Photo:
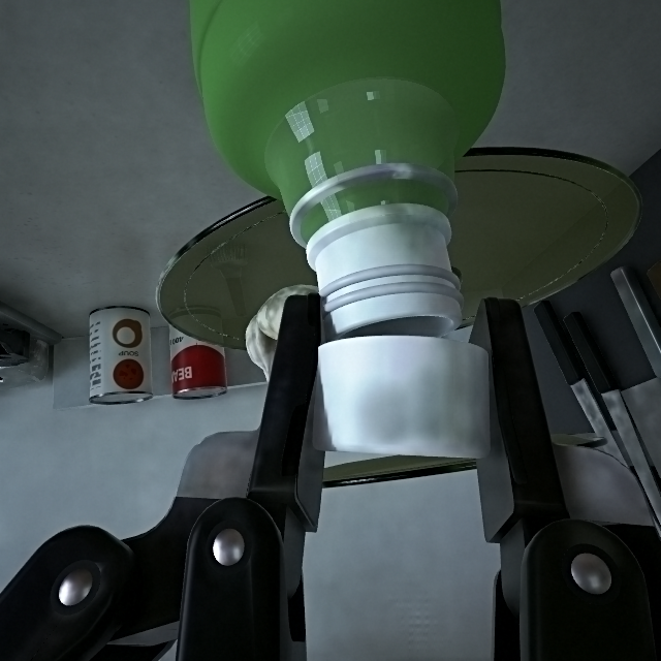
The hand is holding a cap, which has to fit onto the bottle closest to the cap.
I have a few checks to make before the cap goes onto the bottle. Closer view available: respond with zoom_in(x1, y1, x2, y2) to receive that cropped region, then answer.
zoom_in(260, 240, 510, 490)
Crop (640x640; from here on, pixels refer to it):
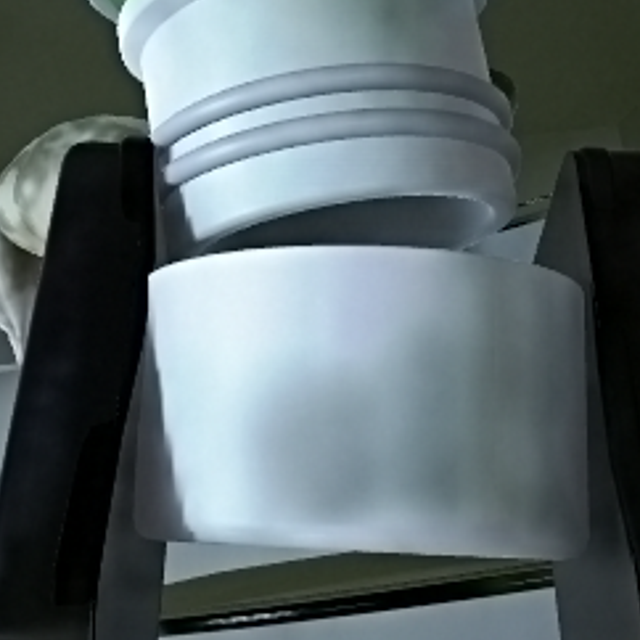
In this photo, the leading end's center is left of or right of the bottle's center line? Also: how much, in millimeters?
right, 0.3 mm
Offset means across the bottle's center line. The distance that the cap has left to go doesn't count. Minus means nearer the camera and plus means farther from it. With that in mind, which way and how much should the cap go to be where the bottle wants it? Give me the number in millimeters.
+4.3 mm
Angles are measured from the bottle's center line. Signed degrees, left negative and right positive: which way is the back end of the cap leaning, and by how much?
-10.9°
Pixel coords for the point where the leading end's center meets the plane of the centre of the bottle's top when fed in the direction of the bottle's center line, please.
(343, 232)
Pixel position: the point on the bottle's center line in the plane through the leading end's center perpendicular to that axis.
(353, 308)
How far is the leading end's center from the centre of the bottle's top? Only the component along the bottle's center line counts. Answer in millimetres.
4.6 mm
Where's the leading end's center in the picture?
(355, 296)
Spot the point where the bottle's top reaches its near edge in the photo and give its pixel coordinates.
(333, 199)
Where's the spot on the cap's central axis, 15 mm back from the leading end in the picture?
(353, 518)
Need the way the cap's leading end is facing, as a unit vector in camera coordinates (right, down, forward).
[0.05, -0.97, 0.25]
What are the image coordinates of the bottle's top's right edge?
(520, 214)
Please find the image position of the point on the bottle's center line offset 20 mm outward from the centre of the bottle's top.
(394, 523)
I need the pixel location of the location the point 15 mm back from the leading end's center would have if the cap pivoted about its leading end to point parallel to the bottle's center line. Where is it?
(397, 515)
